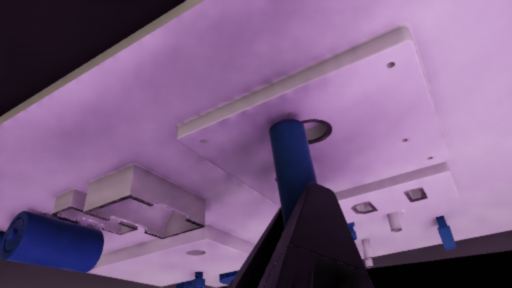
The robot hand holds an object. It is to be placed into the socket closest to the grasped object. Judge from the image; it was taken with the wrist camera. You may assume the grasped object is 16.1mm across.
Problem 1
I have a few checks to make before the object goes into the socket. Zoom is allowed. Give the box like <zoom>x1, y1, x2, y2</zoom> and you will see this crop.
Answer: <zoom>210, 90, 380, 260</zoom>
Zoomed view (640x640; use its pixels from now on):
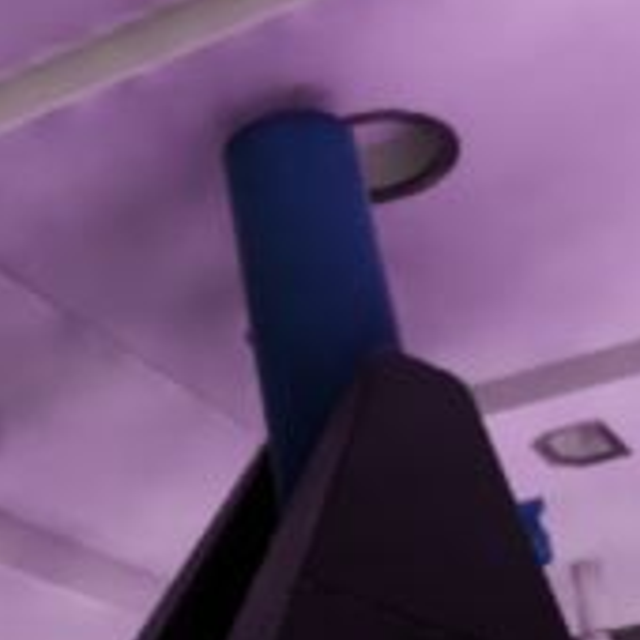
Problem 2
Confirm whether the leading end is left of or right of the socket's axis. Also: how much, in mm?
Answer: 10.1 mm left
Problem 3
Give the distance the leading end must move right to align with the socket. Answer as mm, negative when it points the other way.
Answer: 10.1
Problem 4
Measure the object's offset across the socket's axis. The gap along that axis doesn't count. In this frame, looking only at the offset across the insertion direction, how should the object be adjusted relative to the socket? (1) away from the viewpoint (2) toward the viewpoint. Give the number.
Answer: 1
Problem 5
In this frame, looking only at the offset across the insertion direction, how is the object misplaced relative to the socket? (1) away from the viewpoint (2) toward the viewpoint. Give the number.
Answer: 2
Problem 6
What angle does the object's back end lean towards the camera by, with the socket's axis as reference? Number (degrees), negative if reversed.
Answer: 0.5
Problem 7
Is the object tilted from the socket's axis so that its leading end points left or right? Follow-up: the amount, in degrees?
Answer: 3.2° left
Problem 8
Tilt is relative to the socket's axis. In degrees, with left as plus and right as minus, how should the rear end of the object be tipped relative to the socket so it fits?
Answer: +3.2°
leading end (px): [287, 146]
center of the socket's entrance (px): [372, 160]
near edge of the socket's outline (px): [369, 122]
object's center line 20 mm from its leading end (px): [316, 292]
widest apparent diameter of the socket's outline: 135 px
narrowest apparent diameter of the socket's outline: 71 px
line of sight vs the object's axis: 55.6°
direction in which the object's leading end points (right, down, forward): [-0.11, -0.83, 0.54]
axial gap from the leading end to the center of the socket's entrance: 4.8 mm
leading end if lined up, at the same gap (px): [378, 191]
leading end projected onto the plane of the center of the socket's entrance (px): [283, 114]
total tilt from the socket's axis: 3.2°
